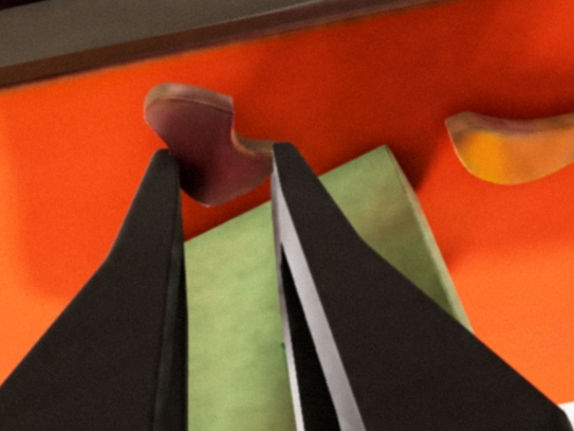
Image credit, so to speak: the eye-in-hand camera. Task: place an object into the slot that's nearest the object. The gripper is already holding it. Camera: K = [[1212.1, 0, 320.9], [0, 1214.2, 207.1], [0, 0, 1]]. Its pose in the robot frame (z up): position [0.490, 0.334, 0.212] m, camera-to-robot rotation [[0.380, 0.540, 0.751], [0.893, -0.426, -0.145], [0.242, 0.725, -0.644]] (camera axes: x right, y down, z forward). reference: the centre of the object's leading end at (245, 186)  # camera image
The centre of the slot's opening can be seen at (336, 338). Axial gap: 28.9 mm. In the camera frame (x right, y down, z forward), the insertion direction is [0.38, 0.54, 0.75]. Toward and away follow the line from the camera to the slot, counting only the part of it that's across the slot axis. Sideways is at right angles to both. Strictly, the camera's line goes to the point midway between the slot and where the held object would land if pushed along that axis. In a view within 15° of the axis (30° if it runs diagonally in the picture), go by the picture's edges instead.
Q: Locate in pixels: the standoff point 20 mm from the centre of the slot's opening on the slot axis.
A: (285, 275)
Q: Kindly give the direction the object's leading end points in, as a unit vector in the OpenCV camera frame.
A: [0.49, 0.60, 0.63]
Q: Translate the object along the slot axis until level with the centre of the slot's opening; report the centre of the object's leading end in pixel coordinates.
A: (319, 283)
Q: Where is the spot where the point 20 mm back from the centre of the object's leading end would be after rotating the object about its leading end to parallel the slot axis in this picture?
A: (181, 104)
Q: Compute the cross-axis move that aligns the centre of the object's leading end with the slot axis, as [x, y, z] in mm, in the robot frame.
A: [0.0, -0.2, 11.4]
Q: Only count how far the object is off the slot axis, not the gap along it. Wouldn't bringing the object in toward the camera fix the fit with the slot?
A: Yes
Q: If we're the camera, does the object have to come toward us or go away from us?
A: toward us
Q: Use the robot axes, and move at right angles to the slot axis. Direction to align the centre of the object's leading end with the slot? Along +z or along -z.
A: +z
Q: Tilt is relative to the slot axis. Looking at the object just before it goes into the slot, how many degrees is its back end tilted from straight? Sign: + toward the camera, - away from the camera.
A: -10°
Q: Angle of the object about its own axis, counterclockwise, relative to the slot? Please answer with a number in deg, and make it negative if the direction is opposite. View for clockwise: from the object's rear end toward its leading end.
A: -4
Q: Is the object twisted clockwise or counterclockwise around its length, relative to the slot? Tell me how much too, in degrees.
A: clockwise, 4 deg
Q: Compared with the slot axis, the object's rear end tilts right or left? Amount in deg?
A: left, 3 deg
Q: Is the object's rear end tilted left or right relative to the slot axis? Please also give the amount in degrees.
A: left, 3 deg
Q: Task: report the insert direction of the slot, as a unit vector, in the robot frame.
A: [1.00, 0.00, 0.00]
